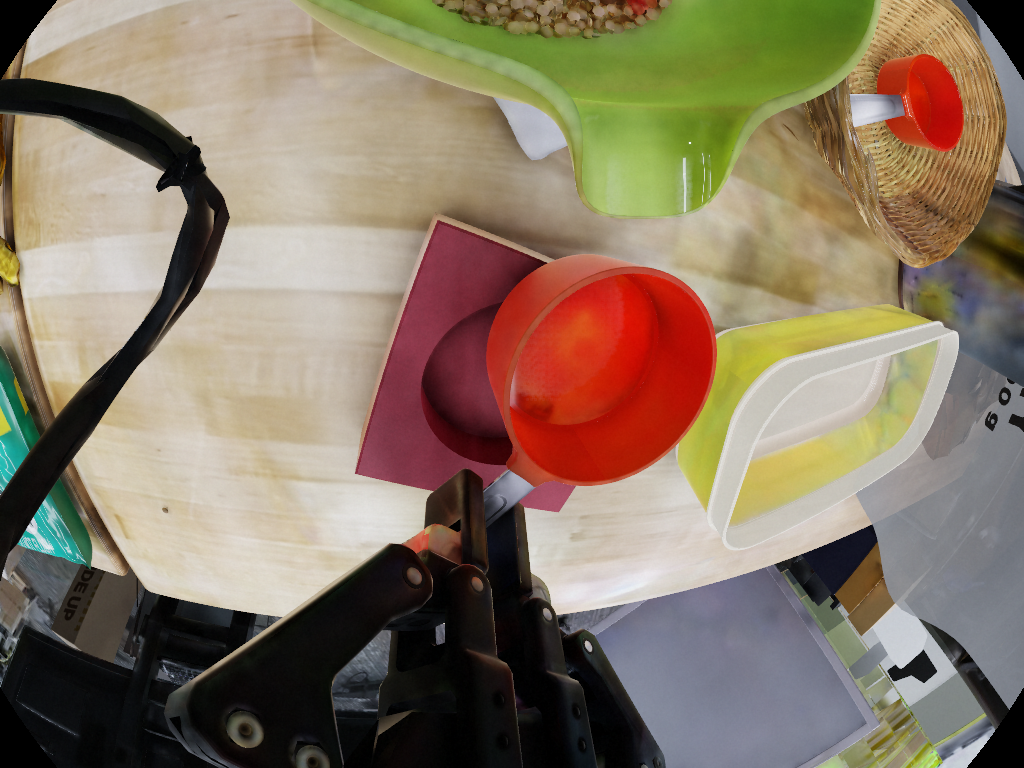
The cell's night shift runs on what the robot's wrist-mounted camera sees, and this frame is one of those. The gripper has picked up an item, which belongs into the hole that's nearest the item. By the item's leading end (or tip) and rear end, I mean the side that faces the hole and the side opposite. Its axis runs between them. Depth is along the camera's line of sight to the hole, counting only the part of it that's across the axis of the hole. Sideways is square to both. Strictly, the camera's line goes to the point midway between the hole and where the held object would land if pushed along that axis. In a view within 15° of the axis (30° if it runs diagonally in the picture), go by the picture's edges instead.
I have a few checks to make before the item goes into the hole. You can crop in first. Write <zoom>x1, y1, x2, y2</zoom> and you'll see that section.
<zoom>230, 50, 740, 560</zoom>
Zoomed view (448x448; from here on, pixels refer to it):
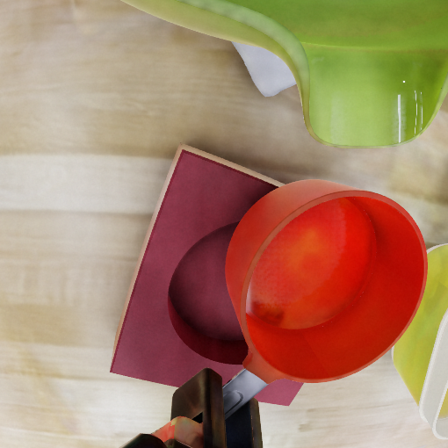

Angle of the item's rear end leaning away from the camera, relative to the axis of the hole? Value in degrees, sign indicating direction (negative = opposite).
-1

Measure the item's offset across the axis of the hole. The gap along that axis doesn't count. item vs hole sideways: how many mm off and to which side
28.9 mm, right

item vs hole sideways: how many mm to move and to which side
28.9 mm, left

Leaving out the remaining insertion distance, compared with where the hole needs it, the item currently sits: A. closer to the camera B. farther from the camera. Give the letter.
A

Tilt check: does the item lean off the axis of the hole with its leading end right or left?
Left

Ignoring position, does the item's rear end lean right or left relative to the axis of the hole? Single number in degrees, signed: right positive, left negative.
3
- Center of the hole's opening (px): x=251, y=300
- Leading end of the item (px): x=307, y=262
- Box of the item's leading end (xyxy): [224, 179, 377, 334]
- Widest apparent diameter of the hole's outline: 164 px
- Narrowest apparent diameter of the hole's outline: 140 px
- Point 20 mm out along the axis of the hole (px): x=262, y=325
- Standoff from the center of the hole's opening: 0.0050 m
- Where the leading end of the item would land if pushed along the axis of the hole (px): x=303, y=257
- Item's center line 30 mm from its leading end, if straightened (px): x=336, y=297
